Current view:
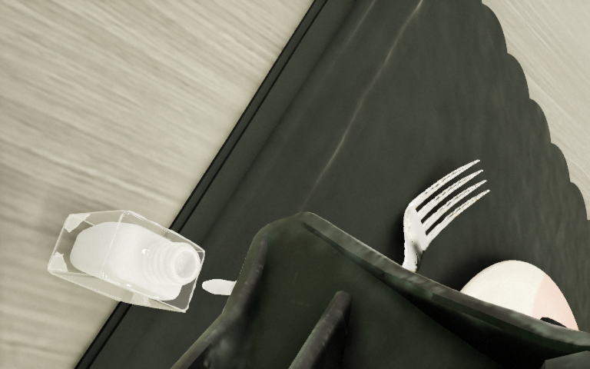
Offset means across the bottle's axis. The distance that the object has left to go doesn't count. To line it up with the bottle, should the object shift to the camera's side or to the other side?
the other side
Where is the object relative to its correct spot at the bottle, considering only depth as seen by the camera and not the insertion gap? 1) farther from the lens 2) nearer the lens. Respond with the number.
2
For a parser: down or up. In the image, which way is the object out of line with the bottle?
down
